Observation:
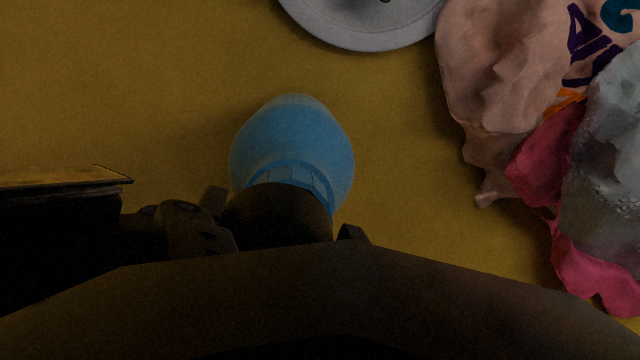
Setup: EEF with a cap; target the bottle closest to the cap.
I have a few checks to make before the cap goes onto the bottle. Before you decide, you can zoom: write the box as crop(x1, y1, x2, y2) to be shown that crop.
crop(140, 140, 360, 360)
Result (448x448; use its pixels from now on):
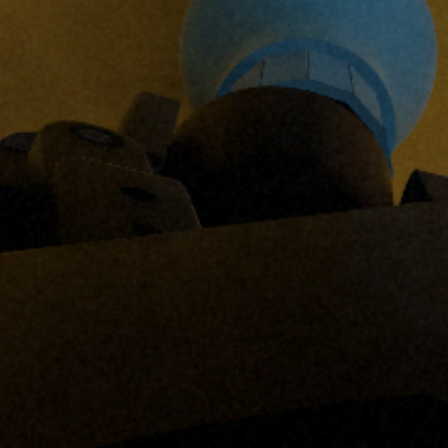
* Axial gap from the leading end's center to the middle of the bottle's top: 15 mm
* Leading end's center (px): (274, 195)
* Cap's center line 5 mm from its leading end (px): (272, 210)

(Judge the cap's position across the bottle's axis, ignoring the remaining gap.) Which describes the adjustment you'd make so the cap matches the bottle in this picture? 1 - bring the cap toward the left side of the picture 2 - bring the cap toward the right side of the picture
2

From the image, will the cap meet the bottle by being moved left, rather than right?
No

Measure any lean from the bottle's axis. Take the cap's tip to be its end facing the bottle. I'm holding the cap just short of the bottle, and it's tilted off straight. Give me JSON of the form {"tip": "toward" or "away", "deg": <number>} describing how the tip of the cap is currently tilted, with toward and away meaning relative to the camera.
{"tip": "toward", "deg": 8}

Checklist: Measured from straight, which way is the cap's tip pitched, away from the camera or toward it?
The tip is pitched 8° toward the camera.
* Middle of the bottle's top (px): (300, 168)
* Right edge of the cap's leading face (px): (392, 203)
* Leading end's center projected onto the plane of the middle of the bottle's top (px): (277, 165)
